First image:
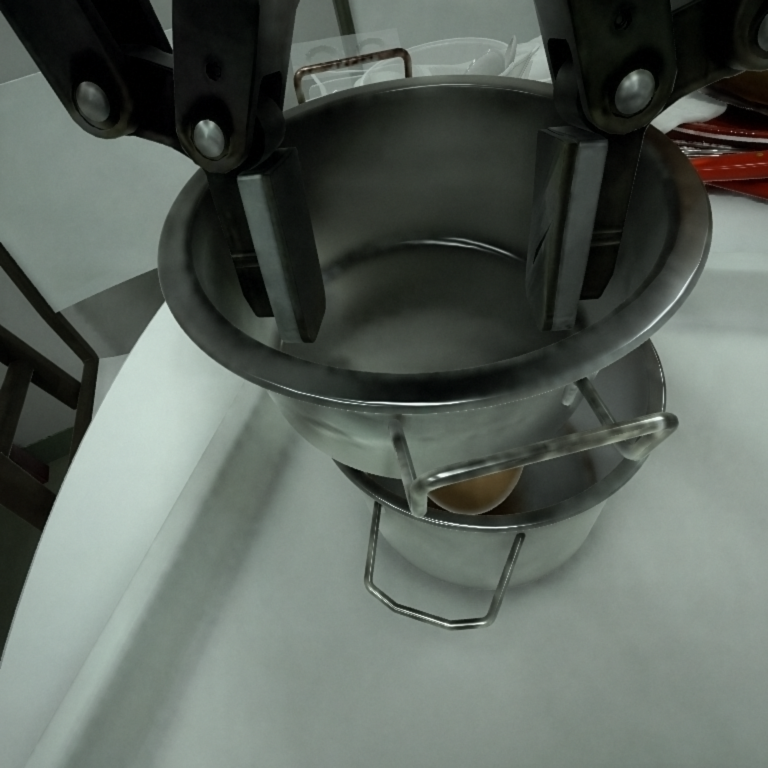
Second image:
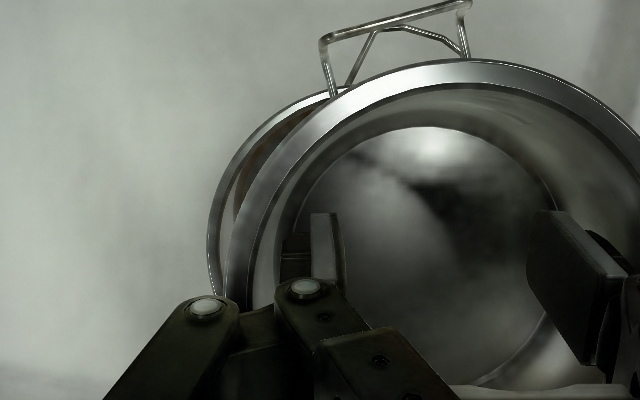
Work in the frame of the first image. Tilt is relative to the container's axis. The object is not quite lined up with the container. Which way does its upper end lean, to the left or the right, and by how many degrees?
To the right, 3.3°
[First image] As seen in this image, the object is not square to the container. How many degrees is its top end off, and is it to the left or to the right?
3.3 degrees, to the right
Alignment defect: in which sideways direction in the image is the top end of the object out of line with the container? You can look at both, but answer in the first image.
Right
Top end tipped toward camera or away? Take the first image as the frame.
toward
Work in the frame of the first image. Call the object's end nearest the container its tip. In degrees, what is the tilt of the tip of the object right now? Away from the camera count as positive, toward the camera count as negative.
+2.8°
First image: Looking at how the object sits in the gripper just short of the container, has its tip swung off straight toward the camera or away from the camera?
Its tip has swung 2.8° away from the camera.
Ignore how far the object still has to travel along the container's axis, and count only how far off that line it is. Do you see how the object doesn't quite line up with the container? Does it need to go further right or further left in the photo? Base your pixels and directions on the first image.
It needs to go further right.
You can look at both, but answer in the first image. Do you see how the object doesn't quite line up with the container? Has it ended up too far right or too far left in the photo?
It's ended up too far left.
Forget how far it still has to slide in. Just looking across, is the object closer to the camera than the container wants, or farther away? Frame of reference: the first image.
farther away
